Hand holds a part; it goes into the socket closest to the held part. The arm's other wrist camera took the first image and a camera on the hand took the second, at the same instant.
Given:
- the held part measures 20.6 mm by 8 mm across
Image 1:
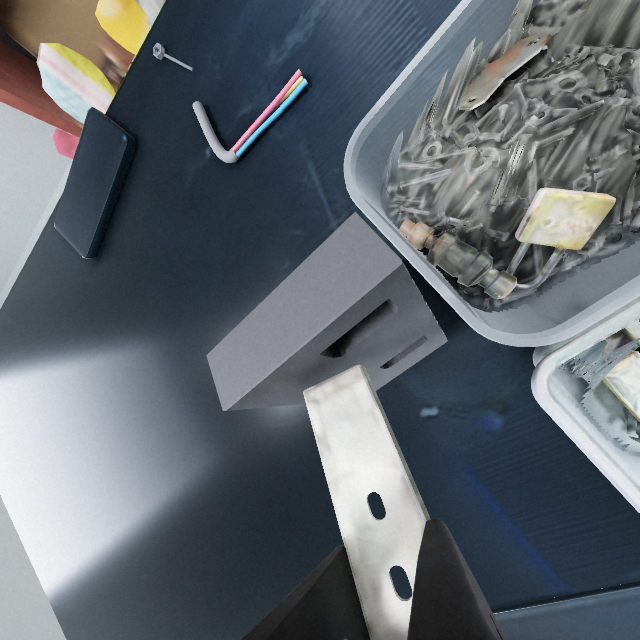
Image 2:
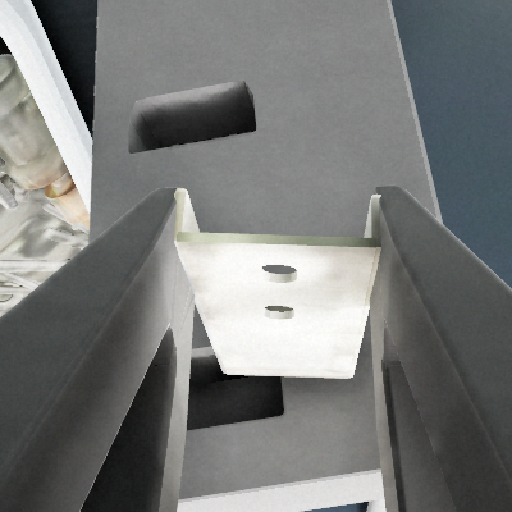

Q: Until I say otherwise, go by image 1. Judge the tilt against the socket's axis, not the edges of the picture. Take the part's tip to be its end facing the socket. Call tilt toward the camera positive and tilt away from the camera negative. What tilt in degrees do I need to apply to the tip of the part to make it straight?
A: +4°
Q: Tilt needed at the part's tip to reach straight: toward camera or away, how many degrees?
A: Toward, 4°
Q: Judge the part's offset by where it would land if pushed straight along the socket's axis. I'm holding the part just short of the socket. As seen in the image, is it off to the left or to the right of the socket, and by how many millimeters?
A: To the left, 14.9 mm
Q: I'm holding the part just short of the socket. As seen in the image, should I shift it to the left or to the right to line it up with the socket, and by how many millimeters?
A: To the right, 14.9 mm
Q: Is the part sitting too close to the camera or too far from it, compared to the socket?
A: Too far
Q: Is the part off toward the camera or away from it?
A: away
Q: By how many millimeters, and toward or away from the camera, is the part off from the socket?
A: 5.6 mm away from the camera.
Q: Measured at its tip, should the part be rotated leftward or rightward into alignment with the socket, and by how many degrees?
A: Leftward, 9°
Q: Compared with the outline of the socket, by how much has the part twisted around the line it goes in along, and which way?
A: Clockwise, 9°.
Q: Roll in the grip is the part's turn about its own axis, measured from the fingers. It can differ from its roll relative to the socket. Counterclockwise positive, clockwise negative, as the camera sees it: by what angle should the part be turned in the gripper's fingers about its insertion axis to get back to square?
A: 3°
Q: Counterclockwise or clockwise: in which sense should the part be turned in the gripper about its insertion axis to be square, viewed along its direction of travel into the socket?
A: Counterclockwise
